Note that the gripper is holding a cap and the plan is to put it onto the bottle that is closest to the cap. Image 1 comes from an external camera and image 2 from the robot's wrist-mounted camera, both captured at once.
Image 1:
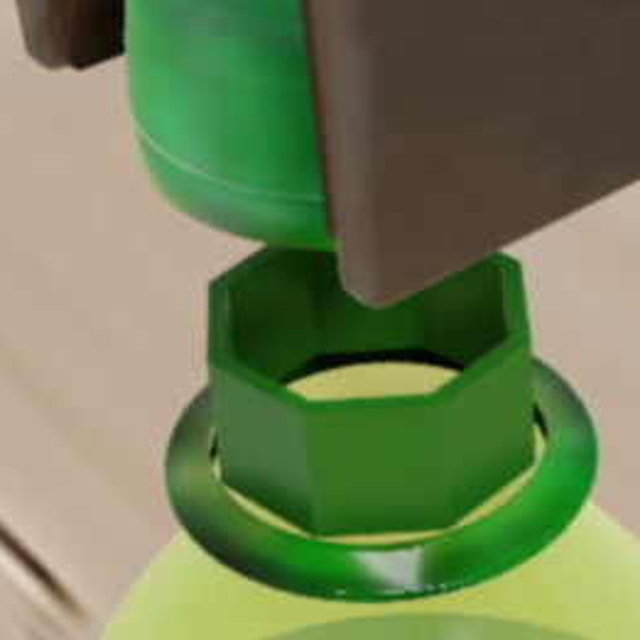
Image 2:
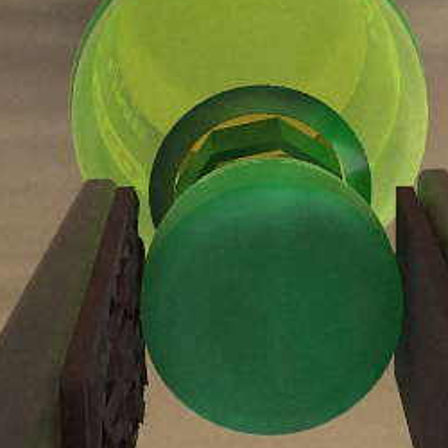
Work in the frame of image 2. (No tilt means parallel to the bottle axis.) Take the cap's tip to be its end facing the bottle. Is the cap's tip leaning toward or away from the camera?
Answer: It's leaning away from the camera.
